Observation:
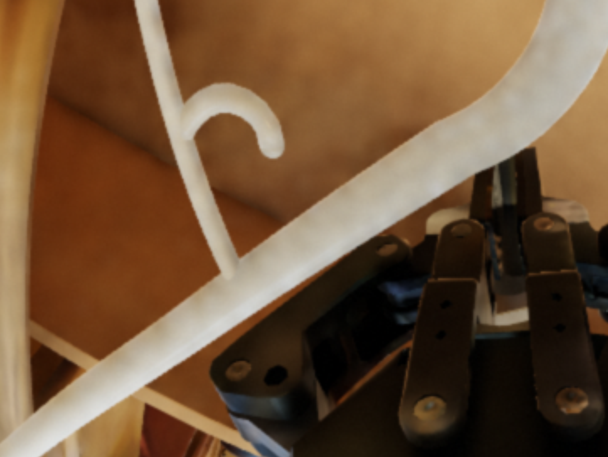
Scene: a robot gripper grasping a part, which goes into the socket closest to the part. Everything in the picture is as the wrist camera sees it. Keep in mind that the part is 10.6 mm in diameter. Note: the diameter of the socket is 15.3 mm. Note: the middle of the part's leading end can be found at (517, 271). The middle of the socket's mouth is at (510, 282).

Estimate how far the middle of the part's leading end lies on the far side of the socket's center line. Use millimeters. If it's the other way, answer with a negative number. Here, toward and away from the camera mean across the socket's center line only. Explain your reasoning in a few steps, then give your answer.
Leading end at (517, 271), socket at (510, 282)
Gap along the axis ≈ 3.0 mm
Pushed straight in, it lands at (518, 278)
Its miss has a component of 3.4 px away from the camera
Scale that way ≈ 1.65 px/mm
Offset = 3.4 / 1.65 = 2.1 mm
Answer: 2.1

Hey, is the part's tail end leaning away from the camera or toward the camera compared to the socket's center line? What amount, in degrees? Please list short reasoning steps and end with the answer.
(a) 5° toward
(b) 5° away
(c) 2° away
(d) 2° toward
Leading end at (517, 271)
30 mm back along its center line: (510, 188)
If it were straight, that would be at (511, 191)
The difference has a component of 3.9 px away from the camera
At about 1.38 px/mm, that's 3.9 / 1.38 = 2.8 mm
Its tail end leans asin(2.8 / 30) = 5° that way, so its leading end points toward the camera
Answer: b

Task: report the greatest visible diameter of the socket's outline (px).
46

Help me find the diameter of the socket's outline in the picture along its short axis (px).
25

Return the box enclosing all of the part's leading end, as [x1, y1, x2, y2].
[502, 264, 533, 278]

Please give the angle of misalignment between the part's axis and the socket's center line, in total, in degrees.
5
